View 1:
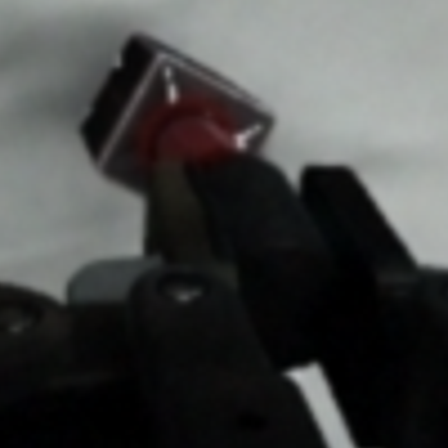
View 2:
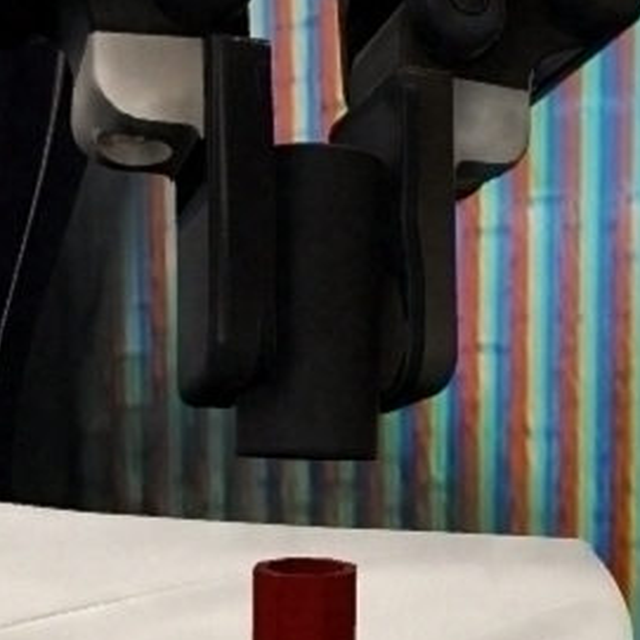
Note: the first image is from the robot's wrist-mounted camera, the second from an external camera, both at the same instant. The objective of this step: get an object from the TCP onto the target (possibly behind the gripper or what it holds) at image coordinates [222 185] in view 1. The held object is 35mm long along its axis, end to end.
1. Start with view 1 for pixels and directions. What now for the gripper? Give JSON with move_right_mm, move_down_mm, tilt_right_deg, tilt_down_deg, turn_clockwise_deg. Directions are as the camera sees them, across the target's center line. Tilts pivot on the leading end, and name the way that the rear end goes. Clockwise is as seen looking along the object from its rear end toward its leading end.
{"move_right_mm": 0.2, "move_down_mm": -0.4, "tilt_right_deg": 4, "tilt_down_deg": -6, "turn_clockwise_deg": 0}
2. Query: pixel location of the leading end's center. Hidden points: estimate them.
(239,207)
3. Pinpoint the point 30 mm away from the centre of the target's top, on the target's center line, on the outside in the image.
(268,236)
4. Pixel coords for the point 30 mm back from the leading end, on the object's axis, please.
(274,292)
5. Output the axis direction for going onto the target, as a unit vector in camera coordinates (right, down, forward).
[-0.06, -0.07, 1.00]
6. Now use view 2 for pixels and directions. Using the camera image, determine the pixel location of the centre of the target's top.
(305,566)
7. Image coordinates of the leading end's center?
(305,457)
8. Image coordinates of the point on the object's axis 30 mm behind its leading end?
(313,203)
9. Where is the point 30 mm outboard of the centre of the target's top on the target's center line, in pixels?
(305,308)
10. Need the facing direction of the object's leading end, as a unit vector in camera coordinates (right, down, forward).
[-0.03, 1.00, -0.05]
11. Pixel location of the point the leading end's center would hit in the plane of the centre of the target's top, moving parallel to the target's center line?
(306,565)
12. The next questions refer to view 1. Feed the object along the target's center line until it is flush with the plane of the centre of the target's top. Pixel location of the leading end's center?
(221,187)
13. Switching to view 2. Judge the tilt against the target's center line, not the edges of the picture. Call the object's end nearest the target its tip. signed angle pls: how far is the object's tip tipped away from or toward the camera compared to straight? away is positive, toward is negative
-7°
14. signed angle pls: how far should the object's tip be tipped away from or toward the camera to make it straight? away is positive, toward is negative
+7°
